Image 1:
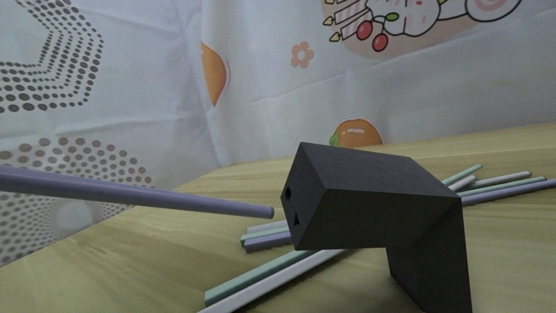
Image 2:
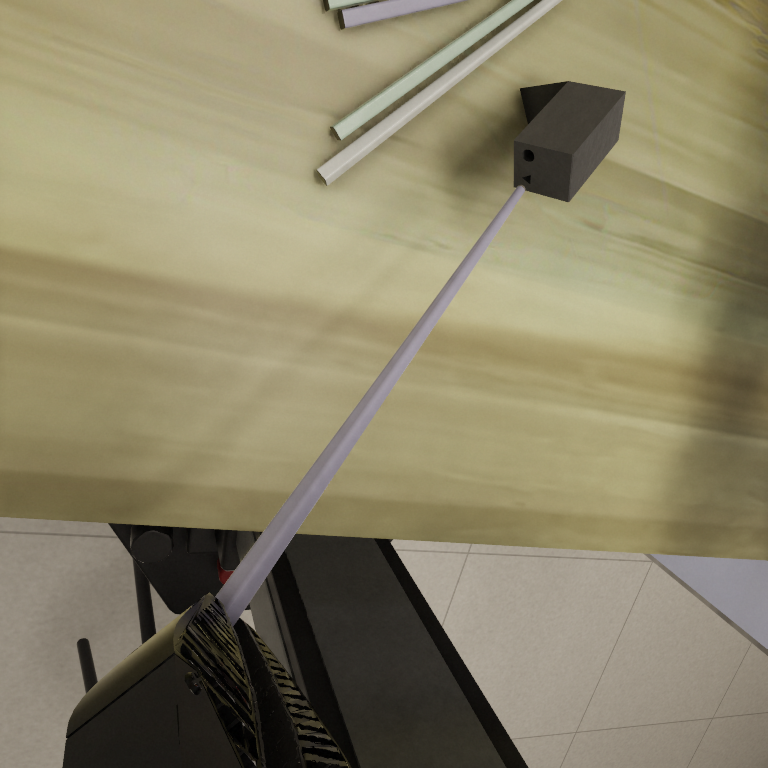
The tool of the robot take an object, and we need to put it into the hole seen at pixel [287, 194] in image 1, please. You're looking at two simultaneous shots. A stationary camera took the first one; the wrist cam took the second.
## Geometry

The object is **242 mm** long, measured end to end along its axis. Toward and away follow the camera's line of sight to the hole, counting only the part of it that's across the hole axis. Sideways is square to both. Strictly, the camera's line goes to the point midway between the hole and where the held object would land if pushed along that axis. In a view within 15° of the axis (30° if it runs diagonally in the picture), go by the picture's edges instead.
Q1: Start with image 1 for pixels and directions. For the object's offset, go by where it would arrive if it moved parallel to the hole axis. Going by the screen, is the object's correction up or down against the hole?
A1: The correction is up on the screen.
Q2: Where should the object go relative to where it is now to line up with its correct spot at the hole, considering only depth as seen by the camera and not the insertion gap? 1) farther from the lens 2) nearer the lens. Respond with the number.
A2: 1
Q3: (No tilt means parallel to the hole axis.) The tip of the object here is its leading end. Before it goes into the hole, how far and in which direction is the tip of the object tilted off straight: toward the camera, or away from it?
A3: 3° away from the camera
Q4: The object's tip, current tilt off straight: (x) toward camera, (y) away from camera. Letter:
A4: y
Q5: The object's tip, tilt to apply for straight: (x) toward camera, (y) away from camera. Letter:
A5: x
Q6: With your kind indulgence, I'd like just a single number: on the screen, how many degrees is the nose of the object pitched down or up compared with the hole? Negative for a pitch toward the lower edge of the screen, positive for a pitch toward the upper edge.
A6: -6°
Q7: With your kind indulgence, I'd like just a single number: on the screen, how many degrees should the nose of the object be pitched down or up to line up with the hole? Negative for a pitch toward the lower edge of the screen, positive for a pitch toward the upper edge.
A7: +6°
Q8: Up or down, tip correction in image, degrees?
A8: Up 6°
